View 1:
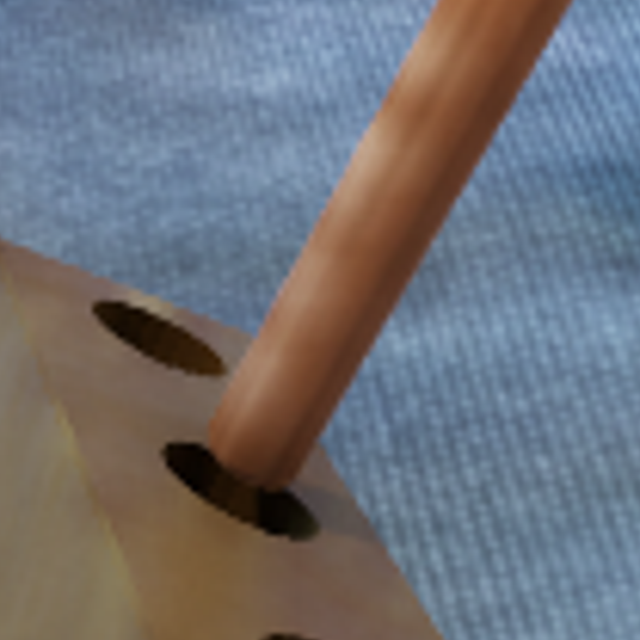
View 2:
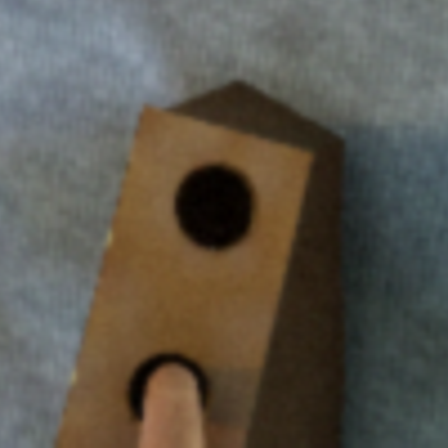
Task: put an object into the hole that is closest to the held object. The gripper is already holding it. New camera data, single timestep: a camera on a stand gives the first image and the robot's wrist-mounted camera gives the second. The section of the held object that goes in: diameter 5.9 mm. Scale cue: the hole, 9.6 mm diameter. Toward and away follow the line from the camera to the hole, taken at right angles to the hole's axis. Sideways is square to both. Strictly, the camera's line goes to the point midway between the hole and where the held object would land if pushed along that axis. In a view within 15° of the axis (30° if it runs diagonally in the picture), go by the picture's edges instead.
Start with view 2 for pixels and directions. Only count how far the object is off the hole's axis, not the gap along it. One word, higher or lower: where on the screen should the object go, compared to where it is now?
lower

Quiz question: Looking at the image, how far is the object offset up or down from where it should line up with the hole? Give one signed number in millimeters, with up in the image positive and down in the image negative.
+1.0 mm

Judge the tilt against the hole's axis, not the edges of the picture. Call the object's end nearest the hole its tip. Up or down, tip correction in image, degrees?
Down 5°

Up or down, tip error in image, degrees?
Up 5°
